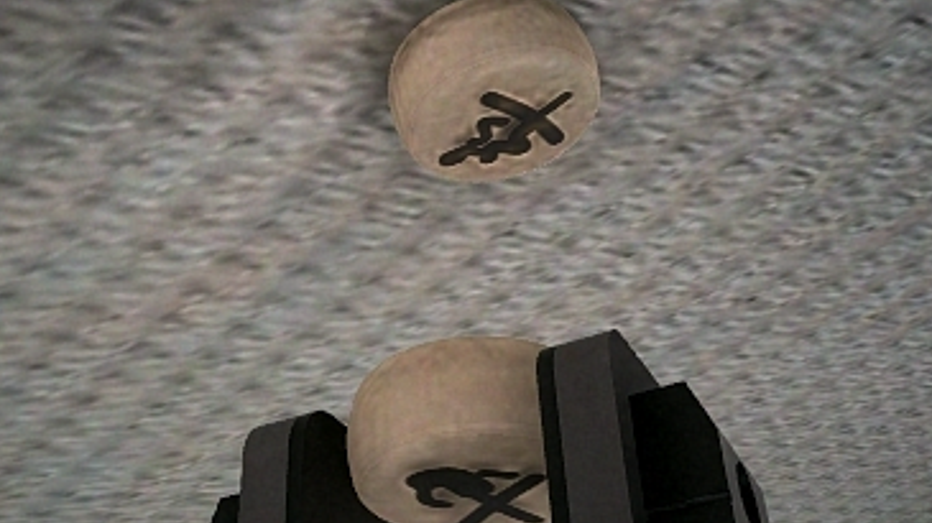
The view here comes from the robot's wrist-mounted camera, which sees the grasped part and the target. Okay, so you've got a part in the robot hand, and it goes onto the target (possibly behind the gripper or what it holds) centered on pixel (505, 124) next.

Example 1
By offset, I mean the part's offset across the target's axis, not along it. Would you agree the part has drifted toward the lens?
Yes
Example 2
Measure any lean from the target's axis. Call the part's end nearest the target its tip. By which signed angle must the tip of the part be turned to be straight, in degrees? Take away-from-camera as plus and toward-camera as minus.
-3°
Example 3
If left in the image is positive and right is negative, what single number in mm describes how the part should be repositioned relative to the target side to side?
-11.9 mm
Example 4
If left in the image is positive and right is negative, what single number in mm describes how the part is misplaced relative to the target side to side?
+11.9 mm
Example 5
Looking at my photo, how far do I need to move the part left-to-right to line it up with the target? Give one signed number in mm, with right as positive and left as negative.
+11.9 mm
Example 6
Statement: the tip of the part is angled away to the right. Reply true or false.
true
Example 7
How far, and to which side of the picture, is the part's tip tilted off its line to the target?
11° to the right
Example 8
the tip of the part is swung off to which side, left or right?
right
